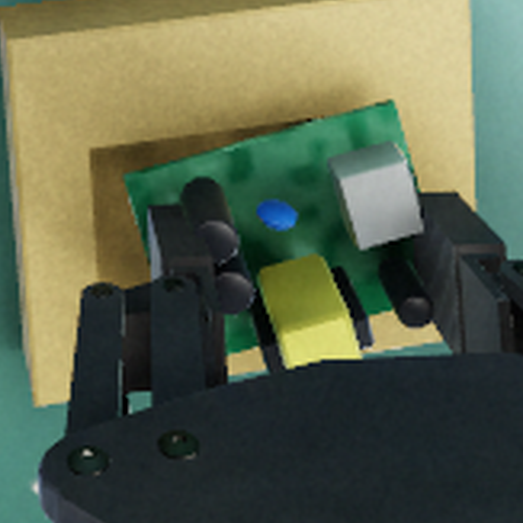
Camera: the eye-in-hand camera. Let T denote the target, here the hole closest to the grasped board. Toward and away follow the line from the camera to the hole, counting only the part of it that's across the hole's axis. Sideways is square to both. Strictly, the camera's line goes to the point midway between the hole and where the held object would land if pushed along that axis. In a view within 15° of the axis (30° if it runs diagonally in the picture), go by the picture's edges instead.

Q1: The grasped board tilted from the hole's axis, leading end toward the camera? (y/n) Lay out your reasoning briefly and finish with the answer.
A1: If it were straight, the grasped board would be seen about 38° from end-on
It's seen about 34° from end-on
Its tail end leans 38 - 34 = 4° toward the camera, so its leading end points away from the camera
Answer: no

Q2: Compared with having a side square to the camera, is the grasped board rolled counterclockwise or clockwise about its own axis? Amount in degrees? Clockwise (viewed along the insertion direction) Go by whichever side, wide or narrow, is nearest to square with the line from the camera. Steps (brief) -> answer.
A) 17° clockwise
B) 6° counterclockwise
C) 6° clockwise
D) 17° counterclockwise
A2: Across its leading end, its midline runs from (151, 269) to (419, 194)
Square to the camera, that would run from (155, 282) to (415, 181)
So it's rolled about 6° clockwise
Answer: C

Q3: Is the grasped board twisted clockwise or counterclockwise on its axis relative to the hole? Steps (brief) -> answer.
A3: Across its leading end, its midline runs from (151, 269) to (419, 194)
Matched to the hole, that would run from (146, 241) to (424, 222)
So it's rolled about 12° counterclockwise
Answer: counterclockwise

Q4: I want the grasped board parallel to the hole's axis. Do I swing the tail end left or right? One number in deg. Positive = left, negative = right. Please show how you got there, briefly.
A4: Leading end at (285, 232)
10 mm back along its center line: (299, 268)
If it were straight, that would be at (307, 269)
The difference has a component of 6.2 px left
At about 6.12 px/mm, that's 6.2 / 6.12 = 1.0 mm
Its tail end leans asin(1.0 / 10) = 6° that way, so its leading end points right
Answer: -6

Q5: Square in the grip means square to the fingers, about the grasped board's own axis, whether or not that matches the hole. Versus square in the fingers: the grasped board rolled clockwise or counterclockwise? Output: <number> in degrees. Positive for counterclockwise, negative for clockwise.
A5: +13

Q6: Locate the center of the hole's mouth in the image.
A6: (227, 226)

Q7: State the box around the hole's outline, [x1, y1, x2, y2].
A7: [88, 113, 360, 341]

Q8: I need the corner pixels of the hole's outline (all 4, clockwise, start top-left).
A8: (88, 148), (352, 113), (360, 300), (102, 341)

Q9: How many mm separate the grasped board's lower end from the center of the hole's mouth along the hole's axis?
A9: 9.4 mm

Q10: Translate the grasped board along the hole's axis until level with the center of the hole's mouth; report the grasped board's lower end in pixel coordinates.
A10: (265, 200)
